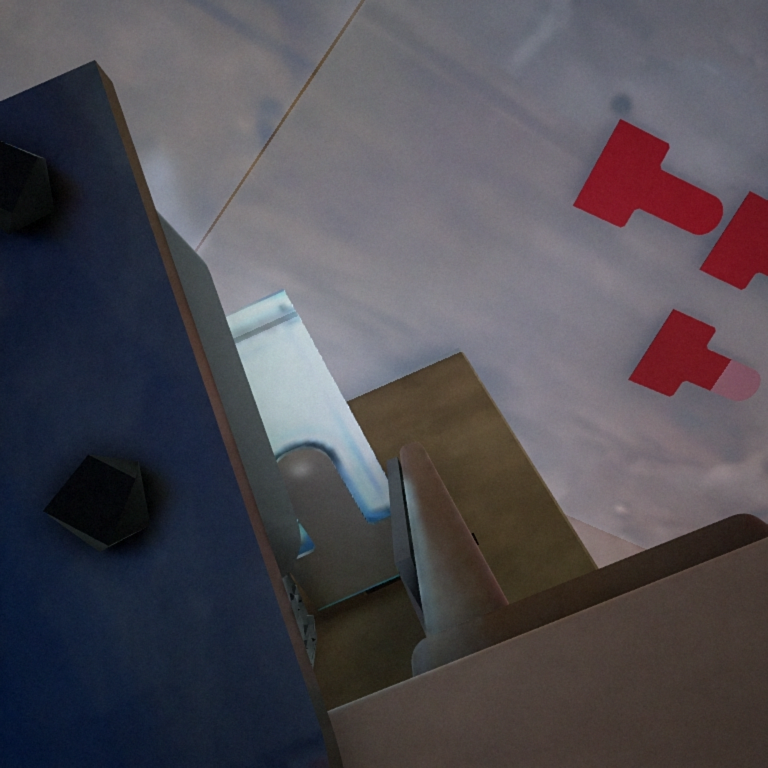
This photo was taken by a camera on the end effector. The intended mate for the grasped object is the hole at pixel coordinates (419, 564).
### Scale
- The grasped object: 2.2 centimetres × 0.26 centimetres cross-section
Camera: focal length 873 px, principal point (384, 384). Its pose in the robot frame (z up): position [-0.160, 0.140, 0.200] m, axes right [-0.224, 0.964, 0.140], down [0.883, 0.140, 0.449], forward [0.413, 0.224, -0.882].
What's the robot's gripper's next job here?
Swing the grasped object's rear end 13° further from the camera, pivoting on its leading end. Shift the grasped object 8.8 mm to the right and 2.4 mm further from the camera. Then guide it straight in.
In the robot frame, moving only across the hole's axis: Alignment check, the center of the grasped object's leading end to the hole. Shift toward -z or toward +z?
-z
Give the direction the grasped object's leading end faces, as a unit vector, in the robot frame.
[0.80, 0.56, -0.22]
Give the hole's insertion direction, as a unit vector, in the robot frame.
[0.81, 0.58, 0.00]
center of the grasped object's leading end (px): (374, 583)
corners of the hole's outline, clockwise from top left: (360, 583), (473, 532), (479, 544), (363, 596)
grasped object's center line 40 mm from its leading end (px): (283, 441)
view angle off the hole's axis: 51°
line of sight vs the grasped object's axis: 39°
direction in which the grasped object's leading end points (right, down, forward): [0.33, 0.68, 0.65]
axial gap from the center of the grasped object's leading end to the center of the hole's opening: 3.0 mm
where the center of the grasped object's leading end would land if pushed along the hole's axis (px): (380, 595)
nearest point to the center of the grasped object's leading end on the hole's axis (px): (413, 552)
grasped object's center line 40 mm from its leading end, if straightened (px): (277, 409)
